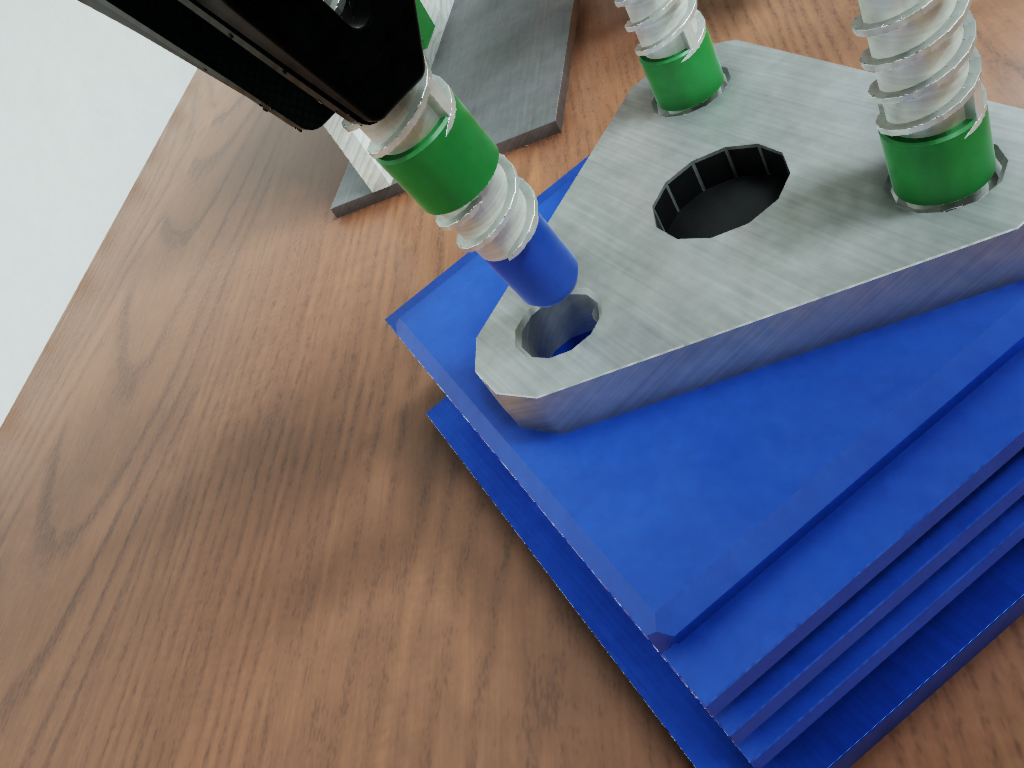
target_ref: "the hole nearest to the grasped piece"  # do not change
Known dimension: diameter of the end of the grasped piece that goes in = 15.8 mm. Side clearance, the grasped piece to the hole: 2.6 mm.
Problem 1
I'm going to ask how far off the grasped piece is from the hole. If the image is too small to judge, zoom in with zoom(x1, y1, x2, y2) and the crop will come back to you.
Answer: zoom(280, 30, 690, 440)
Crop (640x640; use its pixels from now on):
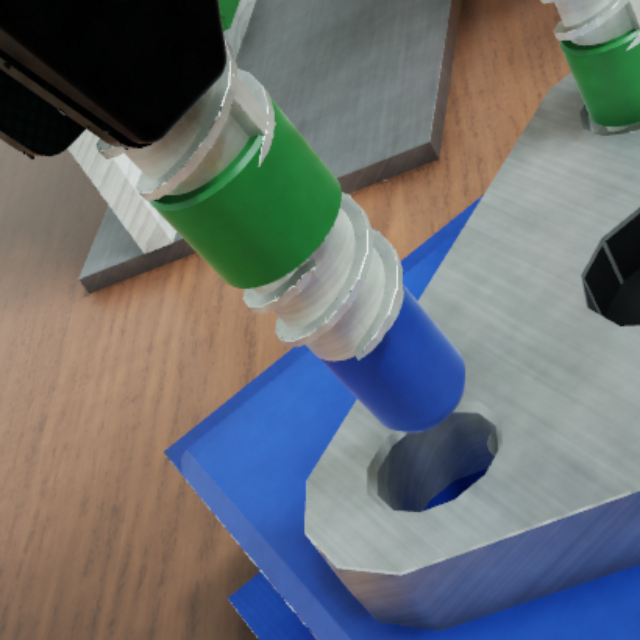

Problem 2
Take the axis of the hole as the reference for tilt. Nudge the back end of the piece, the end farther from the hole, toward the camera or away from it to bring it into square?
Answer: Away from it

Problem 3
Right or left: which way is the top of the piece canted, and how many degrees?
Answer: Left, 8 degrees

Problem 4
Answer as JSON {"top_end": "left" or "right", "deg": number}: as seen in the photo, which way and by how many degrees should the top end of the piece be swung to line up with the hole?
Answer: {"top_end": "right", "deg": 8}
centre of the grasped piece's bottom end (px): [429, 398]
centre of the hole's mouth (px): [433, 455]
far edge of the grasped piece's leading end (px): [412, 373]
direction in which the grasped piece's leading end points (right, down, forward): [0.54, 0.50, 0.68]
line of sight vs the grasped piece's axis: 50 degrees

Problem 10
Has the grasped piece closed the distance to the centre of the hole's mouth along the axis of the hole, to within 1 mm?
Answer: no
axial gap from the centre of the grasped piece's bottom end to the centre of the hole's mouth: 10 mm
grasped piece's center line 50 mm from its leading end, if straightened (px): [262, 127]
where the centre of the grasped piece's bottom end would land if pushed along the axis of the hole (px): [456, 443]
